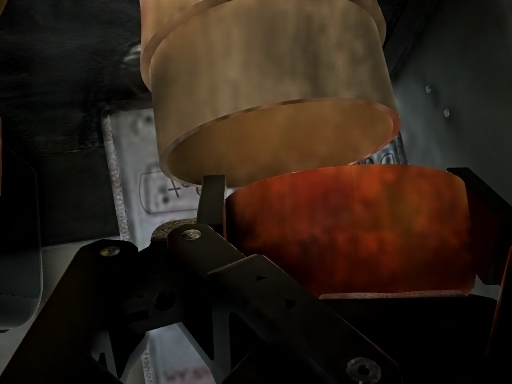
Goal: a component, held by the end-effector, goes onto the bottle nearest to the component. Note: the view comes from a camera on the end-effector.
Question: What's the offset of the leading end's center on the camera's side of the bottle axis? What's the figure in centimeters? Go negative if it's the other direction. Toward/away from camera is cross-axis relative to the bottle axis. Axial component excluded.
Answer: -2.18
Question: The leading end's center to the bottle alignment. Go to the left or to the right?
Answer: Left
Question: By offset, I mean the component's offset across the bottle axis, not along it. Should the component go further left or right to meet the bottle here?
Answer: left
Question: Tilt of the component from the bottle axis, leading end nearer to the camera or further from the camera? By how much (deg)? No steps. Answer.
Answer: 1.3° further
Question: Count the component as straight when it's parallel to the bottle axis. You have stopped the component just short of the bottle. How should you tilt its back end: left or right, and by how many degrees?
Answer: Right, 6.6°
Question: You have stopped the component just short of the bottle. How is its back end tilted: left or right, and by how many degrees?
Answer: Left, 6.6°
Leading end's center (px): (339, 201)
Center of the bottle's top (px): (279, 153)
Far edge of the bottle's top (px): (290, 183)
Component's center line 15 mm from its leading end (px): (343, 247)
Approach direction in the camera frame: [-0.15, -0.95, 0.26]
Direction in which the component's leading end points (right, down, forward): [-0.04, -0.96, 0.27]
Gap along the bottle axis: 1.24 cm
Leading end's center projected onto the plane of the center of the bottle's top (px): (331, 165)
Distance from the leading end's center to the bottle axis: 2.66 cm
